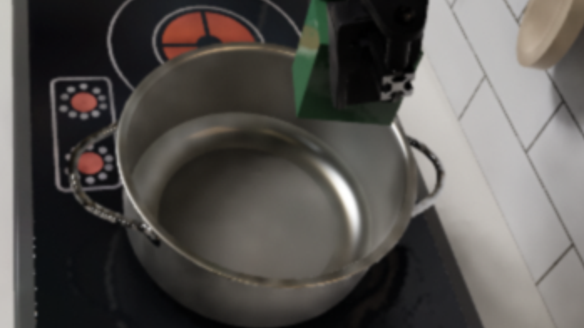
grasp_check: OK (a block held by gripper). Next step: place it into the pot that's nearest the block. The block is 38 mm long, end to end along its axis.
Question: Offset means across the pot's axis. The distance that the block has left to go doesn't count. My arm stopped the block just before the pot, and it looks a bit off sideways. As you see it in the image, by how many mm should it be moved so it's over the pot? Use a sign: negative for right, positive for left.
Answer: +18.8 mm
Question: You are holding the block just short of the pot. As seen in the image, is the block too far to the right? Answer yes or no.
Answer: Yes
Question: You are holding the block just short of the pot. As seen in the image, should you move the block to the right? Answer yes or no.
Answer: No
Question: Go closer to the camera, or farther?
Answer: Closer.
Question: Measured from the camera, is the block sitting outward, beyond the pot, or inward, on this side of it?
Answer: Outward
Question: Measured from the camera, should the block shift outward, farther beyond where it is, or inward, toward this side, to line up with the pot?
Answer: Inward
